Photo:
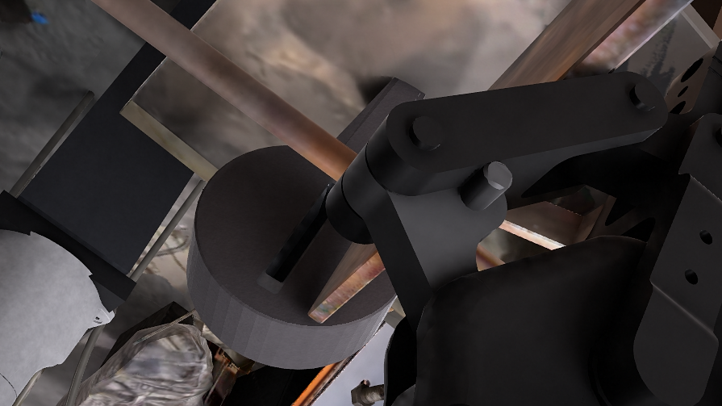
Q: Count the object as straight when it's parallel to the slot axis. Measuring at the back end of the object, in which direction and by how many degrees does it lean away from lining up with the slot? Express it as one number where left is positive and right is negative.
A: -9°
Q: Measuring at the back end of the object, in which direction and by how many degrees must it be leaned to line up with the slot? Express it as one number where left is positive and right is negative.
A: +9°
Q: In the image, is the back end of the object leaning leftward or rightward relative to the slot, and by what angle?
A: Rightward, 9°
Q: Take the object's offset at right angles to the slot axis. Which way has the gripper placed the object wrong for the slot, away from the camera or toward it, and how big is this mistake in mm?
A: Toward the camera, 12.9 mm.
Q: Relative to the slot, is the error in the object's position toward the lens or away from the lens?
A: Toward the lens
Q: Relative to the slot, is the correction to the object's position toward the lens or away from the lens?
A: Away from the lens
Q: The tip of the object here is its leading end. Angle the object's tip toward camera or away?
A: toward
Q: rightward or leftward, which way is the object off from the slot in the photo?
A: rightward
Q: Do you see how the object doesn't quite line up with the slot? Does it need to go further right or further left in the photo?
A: It needs to go further left.
